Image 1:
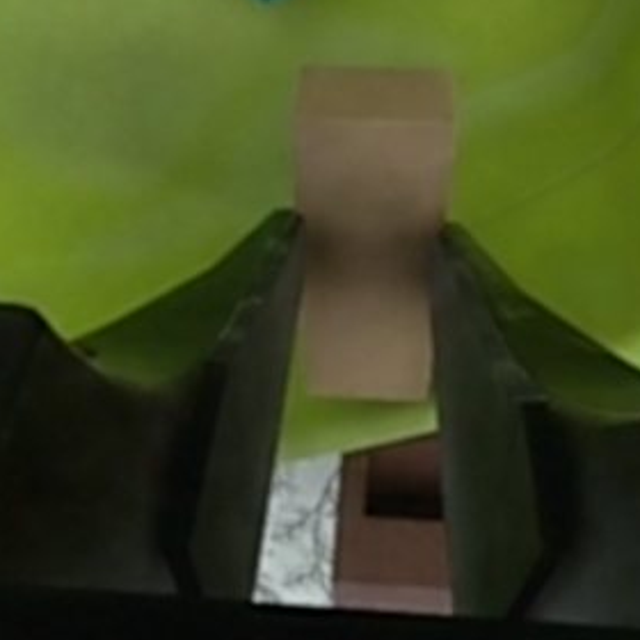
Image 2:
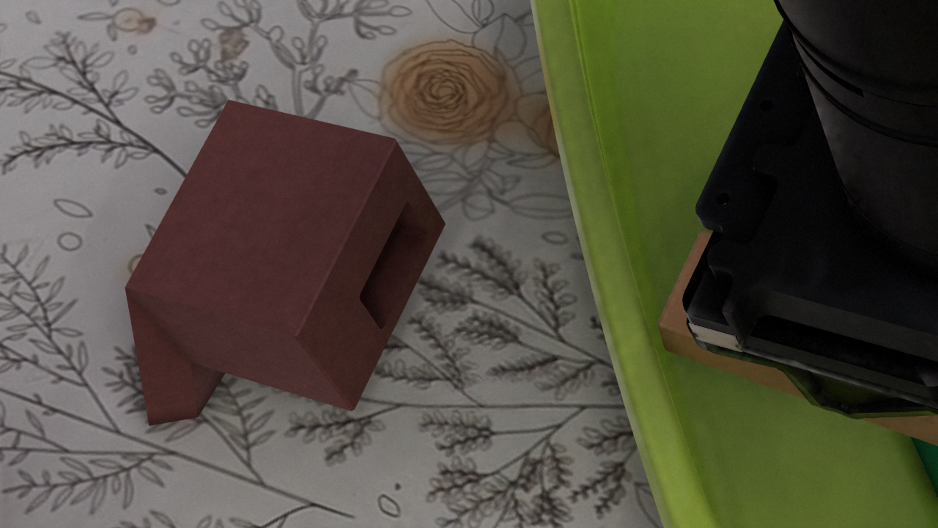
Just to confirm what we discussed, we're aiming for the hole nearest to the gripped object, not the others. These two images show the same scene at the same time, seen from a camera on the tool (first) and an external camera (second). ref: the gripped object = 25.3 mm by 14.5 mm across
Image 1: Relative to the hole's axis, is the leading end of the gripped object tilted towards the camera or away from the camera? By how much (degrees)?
towards, 6.6°
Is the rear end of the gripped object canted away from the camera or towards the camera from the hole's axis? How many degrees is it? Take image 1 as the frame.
away, 6.6°
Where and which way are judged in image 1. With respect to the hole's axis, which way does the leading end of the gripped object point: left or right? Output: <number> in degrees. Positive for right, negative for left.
-1.9
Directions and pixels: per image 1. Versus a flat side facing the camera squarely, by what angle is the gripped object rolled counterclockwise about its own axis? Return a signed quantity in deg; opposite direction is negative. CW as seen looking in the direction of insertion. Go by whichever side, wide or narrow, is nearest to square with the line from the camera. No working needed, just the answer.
-0.4
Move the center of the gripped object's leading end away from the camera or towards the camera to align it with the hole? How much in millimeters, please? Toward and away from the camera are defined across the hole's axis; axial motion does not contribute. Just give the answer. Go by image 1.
away, 2.0 mm
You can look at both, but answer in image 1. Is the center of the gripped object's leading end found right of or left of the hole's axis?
left
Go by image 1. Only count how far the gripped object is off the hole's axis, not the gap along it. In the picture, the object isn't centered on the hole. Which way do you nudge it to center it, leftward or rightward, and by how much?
Rightward, 11.3 mm
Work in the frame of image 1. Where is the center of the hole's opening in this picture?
(412, 487)
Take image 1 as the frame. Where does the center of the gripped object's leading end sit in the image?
(366, 368)
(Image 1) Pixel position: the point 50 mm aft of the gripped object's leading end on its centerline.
(371, 203)
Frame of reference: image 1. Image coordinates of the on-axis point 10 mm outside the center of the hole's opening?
(413, 473)
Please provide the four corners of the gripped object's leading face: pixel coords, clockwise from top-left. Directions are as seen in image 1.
(309, 337), (425, 342), (426, 403), (303, 396)
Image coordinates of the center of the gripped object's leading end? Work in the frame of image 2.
(681, 289)
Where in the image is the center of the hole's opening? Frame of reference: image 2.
(394, 265)
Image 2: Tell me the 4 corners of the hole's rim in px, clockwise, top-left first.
(407, 200), (428, 235), (381, 330), (358, 297)
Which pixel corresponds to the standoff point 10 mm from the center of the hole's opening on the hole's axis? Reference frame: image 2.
(430, 275)
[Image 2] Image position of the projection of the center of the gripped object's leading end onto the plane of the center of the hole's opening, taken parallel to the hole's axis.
(410, 221)
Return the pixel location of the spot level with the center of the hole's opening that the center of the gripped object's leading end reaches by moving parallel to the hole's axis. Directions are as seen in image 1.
(371, 494)
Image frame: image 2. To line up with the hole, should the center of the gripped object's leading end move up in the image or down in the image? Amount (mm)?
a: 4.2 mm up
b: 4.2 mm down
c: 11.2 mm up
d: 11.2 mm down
d
